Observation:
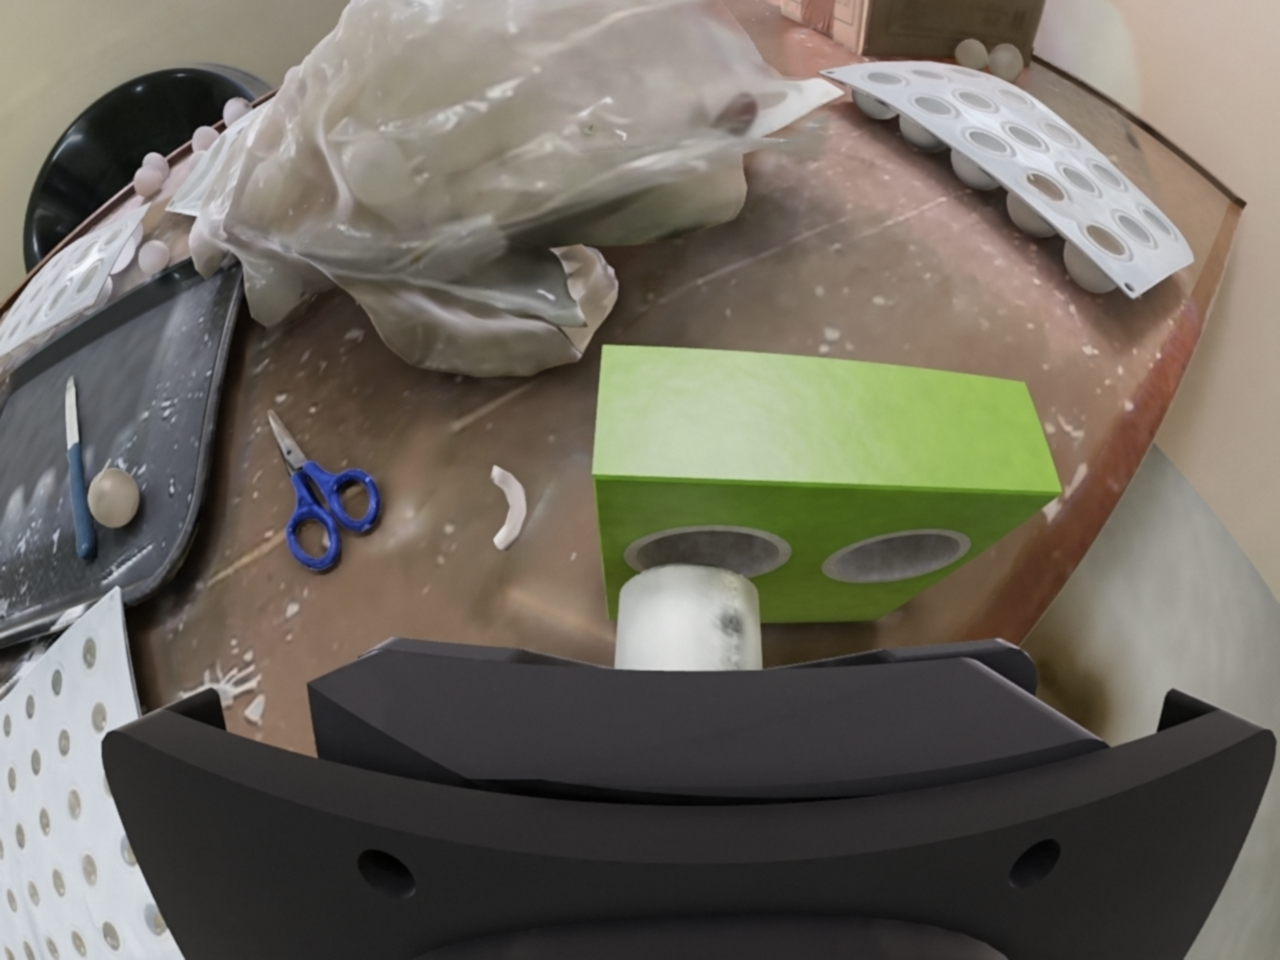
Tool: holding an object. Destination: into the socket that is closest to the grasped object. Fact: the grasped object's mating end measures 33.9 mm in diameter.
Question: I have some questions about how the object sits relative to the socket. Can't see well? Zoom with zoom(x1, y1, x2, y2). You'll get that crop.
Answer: zoom(460, 450, 820, 810)
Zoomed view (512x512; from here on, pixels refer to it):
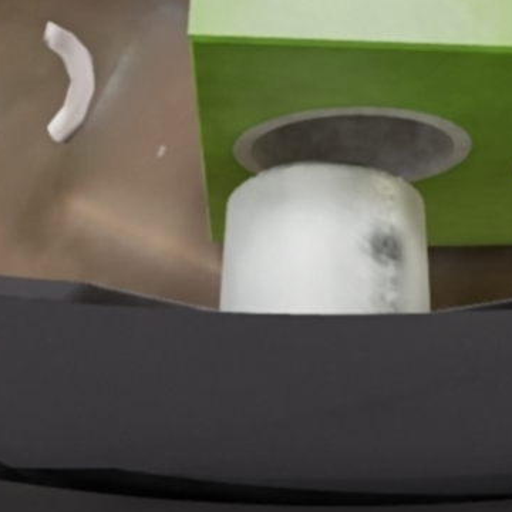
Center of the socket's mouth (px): (352, 153)
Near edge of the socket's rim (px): (353, 114)
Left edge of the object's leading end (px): (229, 204)
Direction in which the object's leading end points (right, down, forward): [0.05, -0.79, 0.61]
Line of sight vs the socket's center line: 70 degrees
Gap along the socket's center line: 7 mm
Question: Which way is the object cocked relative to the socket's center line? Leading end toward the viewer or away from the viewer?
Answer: Away
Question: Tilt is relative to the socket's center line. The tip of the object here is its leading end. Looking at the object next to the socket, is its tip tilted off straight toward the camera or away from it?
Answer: Its tip is tilted off away from the camera.
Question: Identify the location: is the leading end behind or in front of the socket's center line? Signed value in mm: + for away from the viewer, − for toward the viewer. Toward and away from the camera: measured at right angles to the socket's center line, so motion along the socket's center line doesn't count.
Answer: 6
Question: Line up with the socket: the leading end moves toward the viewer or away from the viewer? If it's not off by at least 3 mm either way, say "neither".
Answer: Toward
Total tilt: 10 degrees
